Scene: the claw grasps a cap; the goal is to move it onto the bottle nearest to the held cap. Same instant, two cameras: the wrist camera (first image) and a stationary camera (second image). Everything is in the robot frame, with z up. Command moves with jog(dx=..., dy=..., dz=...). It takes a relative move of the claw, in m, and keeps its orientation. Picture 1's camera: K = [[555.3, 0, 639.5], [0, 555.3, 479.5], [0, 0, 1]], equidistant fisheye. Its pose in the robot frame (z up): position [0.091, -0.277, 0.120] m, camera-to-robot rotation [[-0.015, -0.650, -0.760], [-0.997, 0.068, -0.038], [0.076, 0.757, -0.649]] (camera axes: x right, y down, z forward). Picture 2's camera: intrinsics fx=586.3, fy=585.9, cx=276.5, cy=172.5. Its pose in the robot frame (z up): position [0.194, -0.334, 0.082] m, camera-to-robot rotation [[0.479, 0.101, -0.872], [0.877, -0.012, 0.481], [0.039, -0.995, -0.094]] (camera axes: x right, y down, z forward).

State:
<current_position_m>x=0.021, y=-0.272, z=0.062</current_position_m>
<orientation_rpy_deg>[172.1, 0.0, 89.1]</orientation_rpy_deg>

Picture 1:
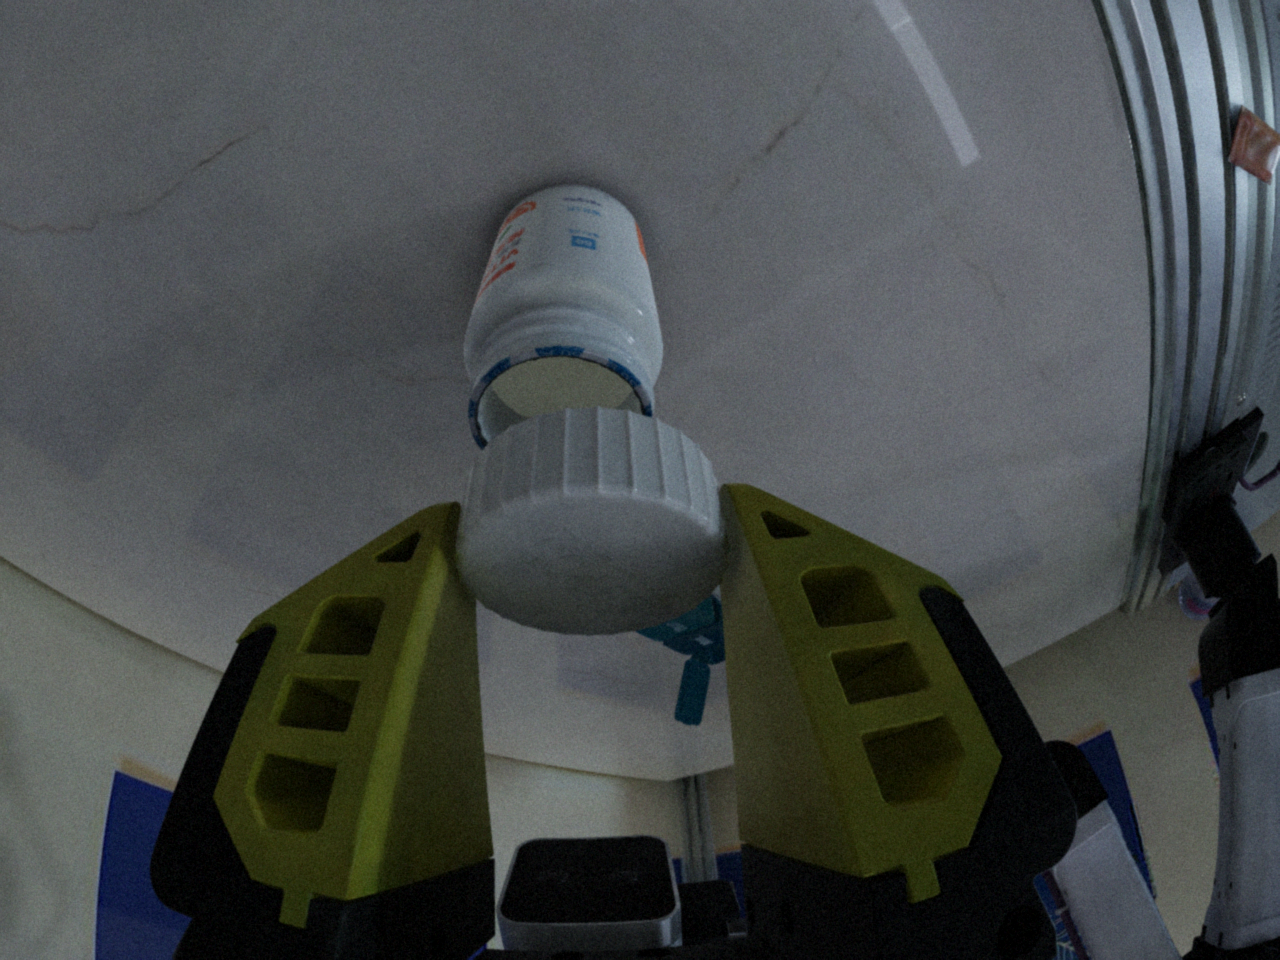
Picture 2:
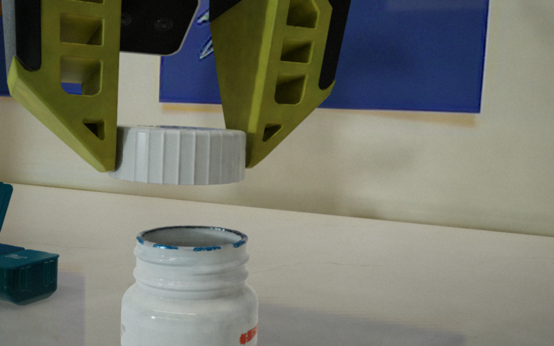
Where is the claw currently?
x=0.021, y=-0.272, z=0.062
